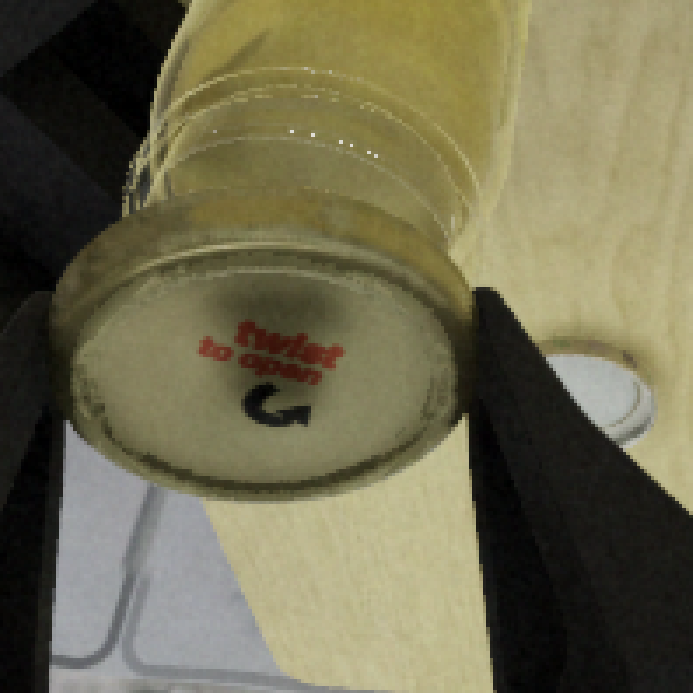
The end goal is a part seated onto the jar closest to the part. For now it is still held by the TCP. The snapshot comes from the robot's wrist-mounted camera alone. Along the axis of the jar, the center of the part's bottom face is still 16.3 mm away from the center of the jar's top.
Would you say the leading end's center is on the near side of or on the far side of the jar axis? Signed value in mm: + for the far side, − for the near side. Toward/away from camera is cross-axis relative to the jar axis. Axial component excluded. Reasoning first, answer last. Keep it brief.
Leading end at (263, 339), jar at (293, 264)
Gap along the axis ≈ 16.3 mm
Pushed straight on, it lands at (289, 251)
Its miss has a component of 11.1 px to the near side
Scale that way ≈ 4.86 px/mm
Offset = 11.1 / 4.86 = 2.3 mm
=> -2.3
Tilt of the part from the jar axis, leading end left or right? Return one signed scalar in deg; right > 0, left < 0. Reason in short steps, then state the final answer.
Leading end at (263, 339)
10 mm back along its center line: (263, 400)
If it were straight, that would be at (247, 399)
The difference has a component of 15.8 px right
At about 7.97 px/mm, that's 15.8 / 7.97 = 2.0 mm
Its rear end leans asin(2.0 / 10) = 12° that way, so its leading end points left
=> -12
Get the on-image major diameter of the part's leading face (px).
430 px
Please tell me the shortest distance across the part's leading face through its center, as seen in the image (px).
282 px
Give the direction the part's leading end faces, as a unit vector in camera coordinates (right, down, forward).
[-0.07, -0.76, 0.64]
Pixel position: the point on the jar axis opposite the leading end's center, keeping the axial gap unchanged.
(269, 352)
